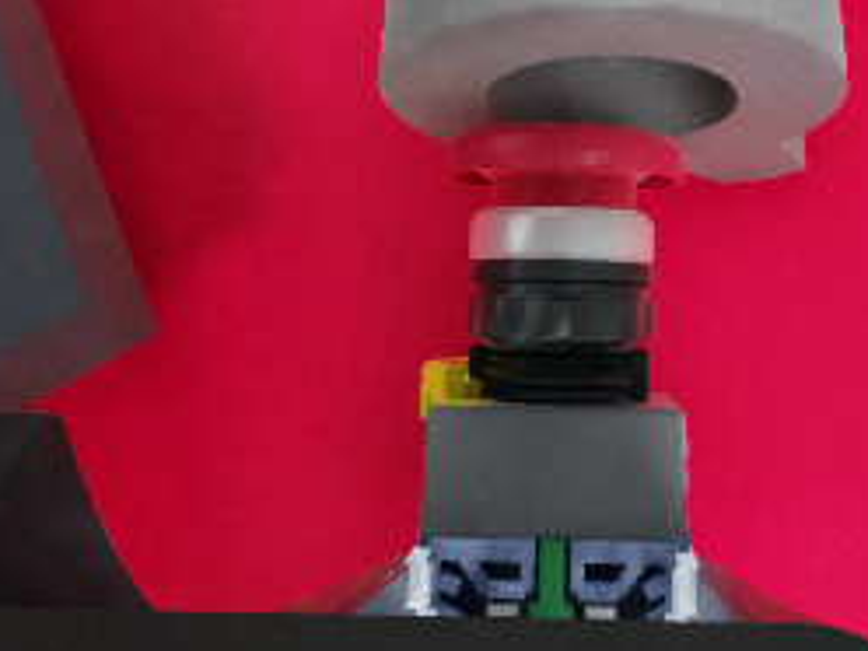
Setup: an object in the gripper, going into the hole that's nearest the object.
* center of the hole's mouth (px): (611, 103)
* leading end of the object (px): (564, 132)
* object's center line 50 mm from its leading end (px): (556, 465)
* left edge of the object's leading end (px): (457, 129)
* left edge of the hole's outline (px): (485, 101)
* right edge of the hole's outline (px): (737, 104)
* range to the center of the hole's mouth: 16.8 cm
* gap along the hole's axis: 3.4 mm
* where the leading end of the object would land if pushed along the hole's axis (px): (565, 112)
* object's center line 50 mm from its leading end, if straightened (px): (557, 469)
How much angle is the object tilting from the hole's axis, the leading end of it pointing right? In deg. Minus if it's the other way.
0
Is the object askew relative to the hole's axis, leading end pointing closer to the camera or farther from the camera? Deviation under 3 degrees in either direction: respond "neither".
closer
